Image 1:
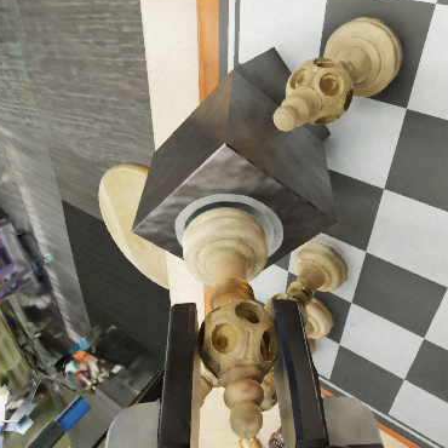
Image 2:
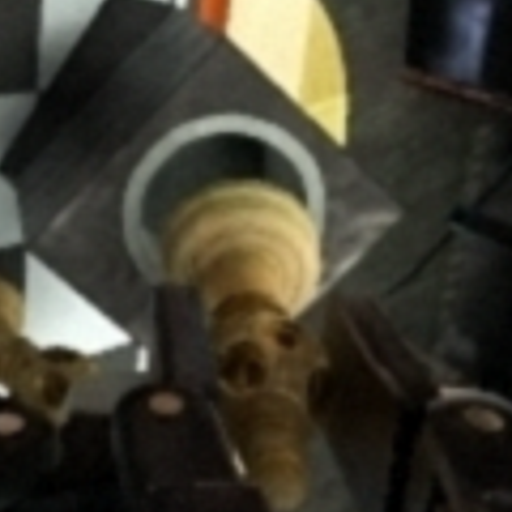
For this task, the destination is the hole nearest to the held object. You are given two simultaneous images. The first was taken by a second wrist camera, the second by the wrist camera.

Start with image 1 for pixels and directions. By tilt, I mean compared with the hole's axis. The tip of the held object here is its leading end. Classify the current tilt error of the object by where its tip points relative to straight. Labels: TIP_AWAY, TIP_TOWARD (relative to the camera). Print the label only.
TIP_AWAY

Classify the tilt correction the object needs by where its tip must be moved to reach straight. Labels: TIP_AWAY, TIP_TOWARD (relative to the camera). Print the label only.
TIP_TOWARD

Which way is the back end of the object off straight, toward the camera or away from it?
Toward the camera, by 10°.

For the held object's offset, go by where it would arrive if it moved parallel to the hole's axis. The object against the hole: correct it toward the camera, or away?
away

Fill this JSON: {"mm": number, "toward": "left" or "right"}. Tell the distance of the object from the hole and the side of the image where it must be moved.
{"mm": 1.6, "toward": "right"}

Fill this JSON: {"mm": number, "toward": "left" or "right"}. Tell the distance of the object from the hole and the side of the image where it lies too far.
{"mm": 1.6, "toward": "left"}

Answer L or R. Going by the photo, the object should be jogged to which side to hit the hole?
R

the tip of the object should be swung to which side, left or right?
right

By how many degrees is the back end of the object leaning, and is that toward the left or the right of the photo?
7°, toward the right.
